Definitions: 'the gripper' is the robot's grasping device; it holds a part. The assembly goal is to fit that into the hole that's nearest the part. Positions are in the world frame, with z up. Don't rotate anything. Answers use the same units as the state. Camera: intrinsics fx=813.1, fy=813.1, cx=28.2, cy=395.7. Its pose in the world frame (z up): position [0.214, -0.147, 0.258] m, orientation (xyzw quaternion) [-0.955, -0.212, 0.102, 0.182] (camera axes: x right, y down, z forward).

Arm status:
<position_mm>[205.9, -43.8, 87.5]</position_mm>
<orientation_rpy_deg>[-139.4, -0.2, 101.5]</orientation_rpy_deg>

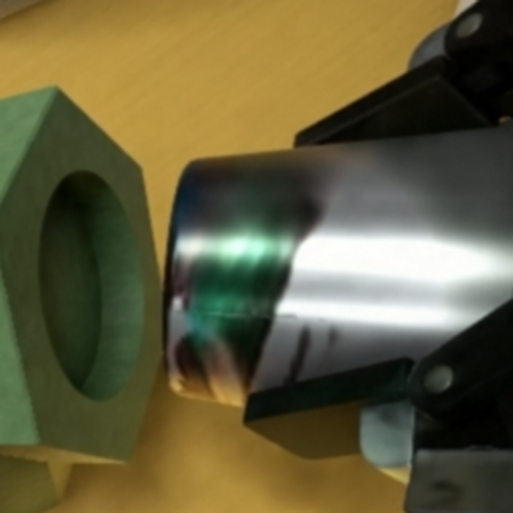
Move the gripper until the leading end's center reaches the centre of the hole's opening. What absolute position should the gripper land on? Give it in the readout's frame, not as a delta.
[186.9, -48.6, 79.1]
